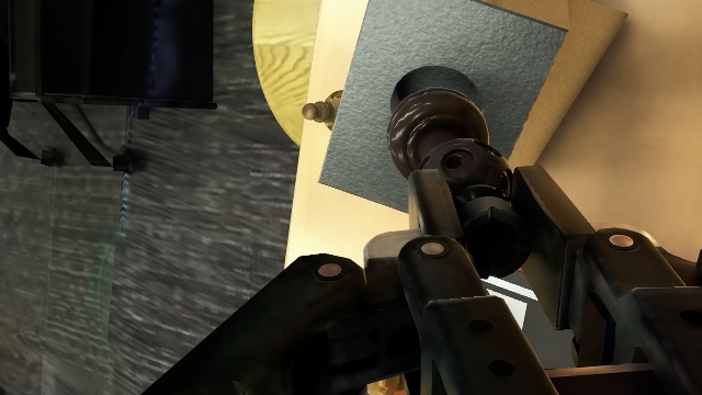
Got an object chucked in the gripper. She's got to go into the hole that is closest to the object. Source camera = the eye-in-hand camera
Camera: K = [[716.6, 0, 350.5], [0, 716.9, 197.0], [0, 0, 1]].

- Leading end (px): (433, 132)
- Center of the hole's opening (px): (436, 108)
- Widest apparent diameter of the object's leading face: 97 px
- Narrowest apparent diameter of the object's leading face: 90 px
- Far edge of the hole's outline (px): (425, 148)
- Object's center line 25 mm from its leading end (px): (448, 160)
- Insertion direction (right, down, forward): [0.22, -0.55, 0.81]
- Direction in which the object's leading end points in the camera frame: [-0.06, -0.40, 0.92]
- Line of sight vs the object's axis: 20.7°
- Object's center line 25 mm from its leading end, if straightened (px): (422, 174)
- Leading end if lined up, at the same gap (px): (428, 135)
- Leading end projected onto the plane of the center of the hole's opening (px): (441, 106)

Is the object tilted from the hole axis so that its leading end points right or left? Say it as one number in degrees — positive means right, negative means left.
-13.6

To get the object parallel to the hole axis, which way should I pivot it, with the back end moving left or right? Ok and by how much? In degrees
13.6° left

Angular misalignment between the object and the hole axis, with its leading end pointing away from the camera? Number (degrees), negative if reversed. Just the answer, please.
+13.8

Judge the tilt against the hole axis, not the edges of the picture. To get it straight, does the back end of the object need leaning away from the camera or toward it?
Away from the camera

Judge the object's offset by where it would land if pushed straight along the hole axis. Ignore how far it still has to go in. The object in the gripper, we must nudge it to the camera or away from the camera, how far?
Away from the camera, 1.5 mm.

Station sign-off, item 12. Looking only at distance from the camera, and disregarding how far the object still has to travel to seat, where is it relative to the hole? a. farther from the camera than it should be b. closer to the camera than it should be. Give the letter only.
b
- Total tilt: 19.3°
